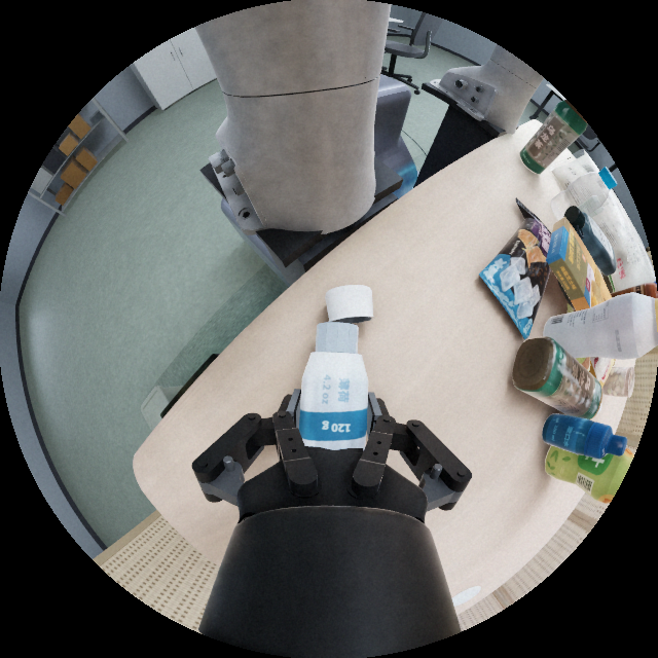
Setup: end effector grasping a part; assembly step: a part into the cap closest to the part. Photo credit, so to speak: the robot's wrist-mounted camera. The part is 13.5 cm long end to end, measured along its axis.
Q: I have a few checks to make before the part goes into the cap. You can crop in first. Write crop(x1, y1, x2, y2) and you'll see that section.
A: crop(180, 280, 380, 480)
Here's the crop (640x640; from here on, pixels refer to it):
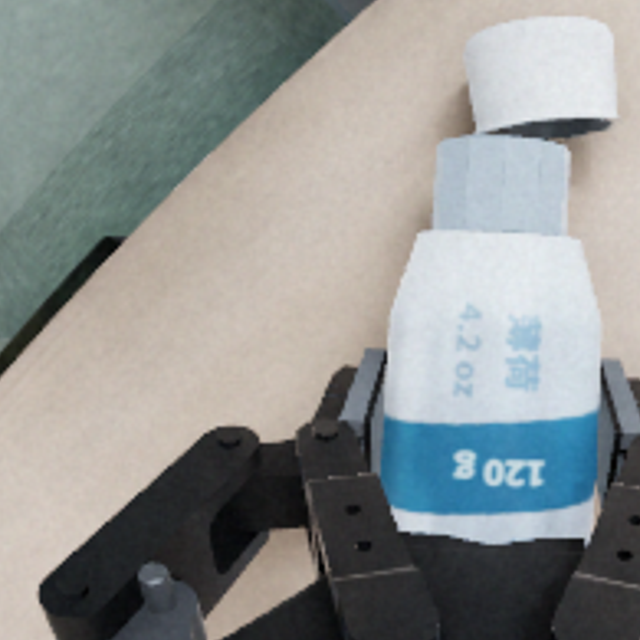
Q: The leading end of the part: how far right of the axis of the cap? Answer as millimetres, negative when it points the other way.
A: -11.5
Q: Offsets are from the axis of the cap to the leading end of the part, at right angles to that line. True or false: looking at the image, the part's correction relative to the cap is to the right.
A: True
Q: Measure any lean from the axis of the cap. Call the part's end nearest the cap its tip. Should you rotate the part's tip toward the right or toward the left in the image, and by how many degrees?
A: Toward the left, 8°
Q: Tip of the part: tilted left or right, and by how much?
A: Right by 8°
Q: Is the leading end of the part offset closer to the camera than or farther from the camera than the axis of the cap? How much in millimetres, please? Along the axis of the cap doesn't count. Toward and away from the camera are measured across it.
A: Unclear from this view: somewhere between 19.0 mm closer and 5.0 mm farther. A closer look or another angle would help.
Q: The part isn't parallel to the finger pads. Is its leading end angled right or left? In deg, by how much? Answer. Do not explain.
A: 0 deg
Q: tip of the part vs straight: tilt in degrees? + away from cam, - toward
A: +4°
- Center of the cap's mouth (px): (547, 131)
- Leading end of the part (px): (503, 148)
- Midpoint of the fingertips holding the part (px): (491, 395)
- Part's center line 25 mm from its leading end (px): (498, 250)
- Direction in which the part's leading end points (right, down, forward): [0.05, -0.98, 0.17]
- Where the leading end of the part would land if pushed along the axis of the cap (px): (501, 129)
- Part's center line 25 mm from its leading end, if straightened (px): (513, 250)
